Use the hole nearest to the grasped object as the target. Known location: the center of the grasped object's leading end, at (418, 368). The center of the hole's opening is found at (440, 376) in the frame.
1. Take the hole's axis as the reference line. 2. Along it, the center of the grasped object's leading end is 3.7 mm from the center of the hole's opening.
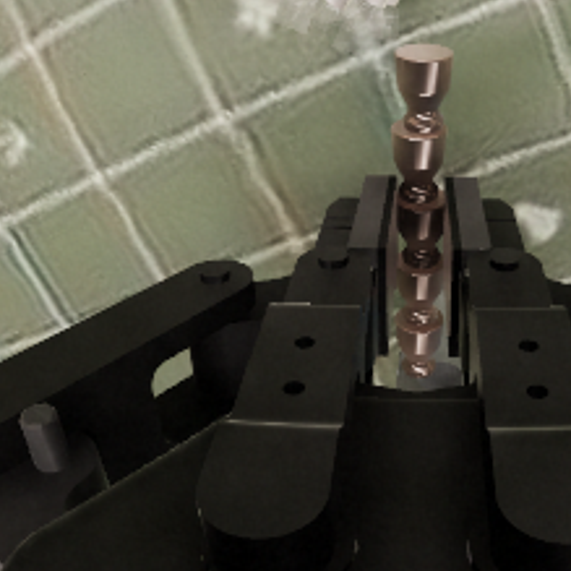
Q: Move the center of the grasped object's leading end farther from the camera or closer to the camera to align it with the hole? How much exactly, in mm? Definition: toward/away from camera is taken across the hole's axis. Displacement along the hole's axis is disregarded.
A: 2 mm farther
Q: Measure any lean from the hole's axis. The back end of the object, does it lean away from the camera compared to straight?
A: No
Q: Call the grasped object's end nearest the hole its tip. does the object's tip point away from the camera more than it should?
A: yes
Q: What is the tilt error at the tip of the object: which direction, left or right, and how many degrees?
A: Right, 4°
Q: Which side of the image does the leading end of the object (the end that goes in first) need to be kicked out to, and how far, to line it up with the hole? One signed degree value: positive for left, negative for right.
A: 4°
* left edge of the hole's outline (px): (416, 373)
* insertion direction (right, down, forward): [-0.09, 0.92, 0.39]
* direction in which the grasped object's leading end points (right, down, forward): [-0.01, 0.90, 0.43]
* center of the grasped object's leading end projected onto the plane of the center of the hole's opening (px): (417, 379)
